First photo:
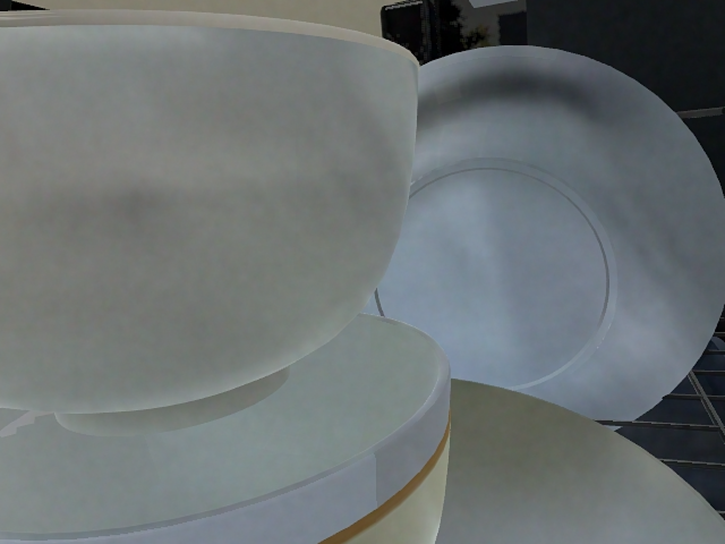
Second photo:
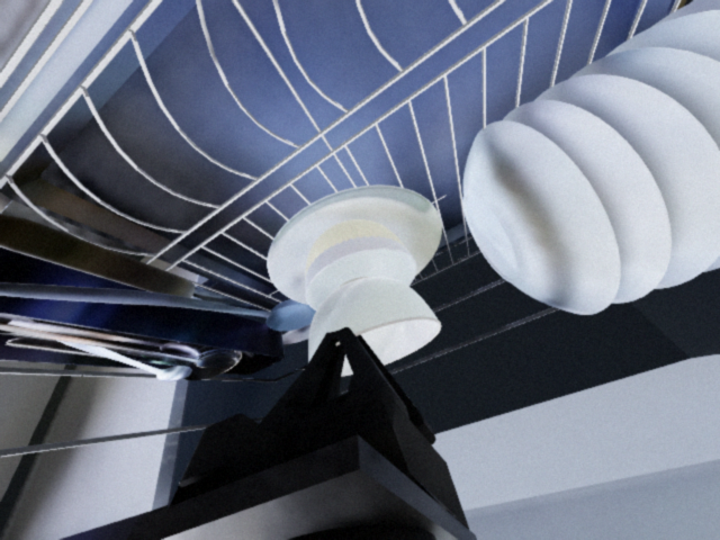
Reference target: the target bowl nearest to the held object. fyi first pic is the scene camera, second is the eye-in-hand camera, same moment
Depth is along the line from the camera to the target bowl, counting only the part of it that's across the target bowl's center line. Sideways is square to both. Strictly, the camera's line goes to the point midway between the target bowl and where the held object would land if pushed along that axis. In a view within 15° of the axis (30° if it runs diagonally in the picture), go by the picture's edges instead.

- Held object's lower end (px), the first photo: (179, 383)
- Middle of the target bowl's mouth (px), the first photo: (205, 379)
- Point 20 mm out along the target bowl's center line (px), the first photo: (190, 297)
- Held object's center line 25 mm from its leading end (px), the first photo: (162, 273)
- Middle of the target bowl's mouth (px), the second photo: (363, 287)
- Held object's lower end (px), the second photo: (357, 291)
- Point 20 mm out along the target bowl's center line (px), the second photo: (368, 304)
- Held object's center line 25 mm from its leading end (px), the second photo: (364, 313)
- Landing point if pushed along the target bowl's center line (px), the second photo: (356, 289)
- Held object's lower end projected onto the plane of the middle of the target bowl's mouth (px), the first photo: (181, 393)
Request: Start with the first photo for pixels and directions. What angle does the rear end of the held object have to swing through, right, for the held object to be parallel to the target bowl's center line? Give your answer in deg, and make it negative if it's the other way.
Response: -1
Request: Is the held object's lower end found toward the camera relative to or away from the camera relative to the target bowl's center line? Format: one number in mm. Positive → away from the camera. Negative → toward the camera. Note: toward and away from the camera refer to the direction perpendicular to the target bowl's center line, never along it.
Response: -4.8
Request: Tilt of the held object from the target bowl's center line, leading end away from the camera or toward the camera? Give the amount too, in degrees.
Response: 1° toward
